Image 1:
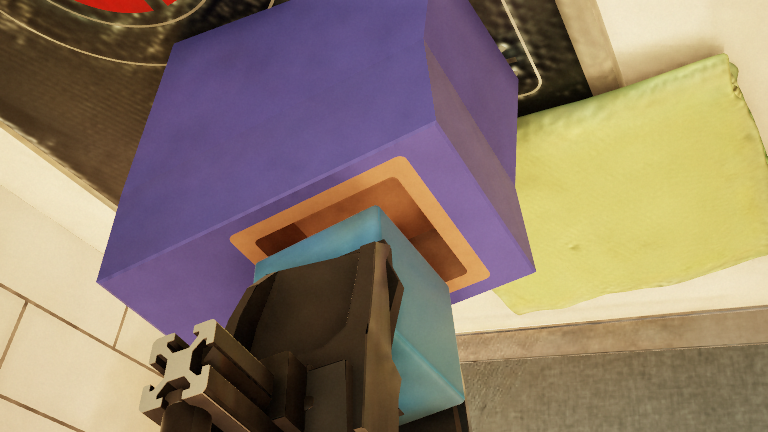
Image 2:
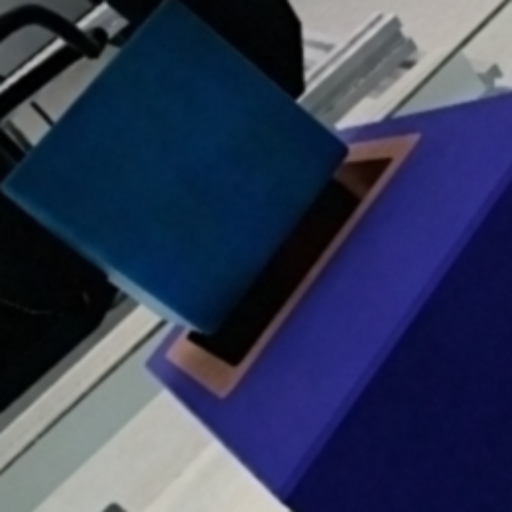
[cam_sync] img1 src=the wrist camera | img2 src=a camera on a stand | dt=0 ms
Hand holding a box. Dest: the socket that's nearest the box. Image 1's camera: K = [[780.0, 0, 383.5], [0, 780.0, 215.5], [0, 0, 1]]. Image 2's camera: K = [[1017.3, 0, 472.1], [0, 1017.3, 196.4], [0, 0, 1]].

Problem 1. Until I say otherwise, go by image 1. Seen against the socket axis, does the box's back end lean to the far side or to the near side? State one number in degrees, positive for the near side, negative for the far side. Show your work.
If it were straight, the box would be seen about 48° from end-on
It's seen about 48° from end-on
Its back end leans 48 - 48 = 0°
Answer: 0

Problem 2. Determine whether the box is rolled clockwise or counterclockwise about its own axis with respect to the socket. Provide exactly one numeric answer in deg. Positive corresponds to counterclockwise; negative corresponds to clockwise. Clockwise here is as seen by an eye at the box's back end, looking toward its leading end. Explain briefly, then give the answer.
Across its leading end, its midline runs from (295, 300) to (415, 246)
Matched to the socket, that would run from (294, 299) to (416, 247)
So it's rolled about 2° counterclockwise
Answer: 2

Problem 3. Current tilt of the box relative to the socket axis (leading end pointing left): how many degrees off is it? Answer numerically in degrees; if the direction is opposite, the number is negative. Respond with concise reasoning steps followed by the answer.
Leading end at (353, 274)
10 mm back along its center line: (354, 311)
If it were straight, that would be at (354, 311)
The difference has a component of 0.2 px left
At about 4.96 px/mm, that's 0.2 / 4.96 = 0.0 mm
Its back end leans asin(0.0 / 10) = 0° that way
Answer: 0

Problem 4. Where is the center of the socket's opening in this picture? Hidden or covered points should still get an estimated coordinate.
(363, 257)

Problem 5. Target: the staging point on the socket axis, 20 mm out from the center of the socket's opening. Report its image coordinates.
(366, 331)

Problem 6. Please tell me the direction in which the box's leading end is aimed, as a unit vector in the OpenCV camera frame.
[-0.04, -0.69, 0.72]

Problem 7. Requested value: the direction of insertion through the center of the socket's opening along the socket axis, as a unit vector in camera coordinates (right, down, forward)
[-0.05, -0.69, 0.72]

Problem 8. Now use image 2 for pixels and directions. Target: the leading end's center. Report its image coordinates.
(254, 240)

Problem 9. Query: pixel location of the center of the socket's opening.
(282, 253)

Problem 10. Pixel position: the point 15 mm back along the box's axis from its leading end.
(166, 171)

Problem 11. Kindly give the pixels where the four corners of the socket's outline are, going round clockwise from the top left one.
(318, 165), (396, 155), (235, 370), (184, 337)

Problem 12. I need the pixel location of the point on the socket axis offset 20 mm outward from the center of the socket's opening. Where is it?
(168, 163)

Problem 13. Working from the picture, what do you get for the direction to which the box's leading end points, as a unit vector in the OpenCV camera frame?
[0.71, 0.62, 0.34]

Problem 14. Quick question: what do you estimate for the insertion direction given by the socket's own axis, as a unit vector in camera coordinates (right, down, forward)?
[0.71, 0.62, 0.33]

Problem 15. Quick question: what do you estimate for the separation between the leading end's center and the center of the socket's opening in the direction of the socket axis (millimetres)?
4.8 mm

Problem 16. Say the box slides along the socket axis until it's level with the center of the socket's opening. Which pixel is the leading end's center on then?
(281, 261)

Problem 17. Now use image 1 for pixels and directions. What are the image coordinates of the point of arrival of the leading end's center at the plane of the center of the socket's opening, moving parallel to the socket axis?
(353, 257)
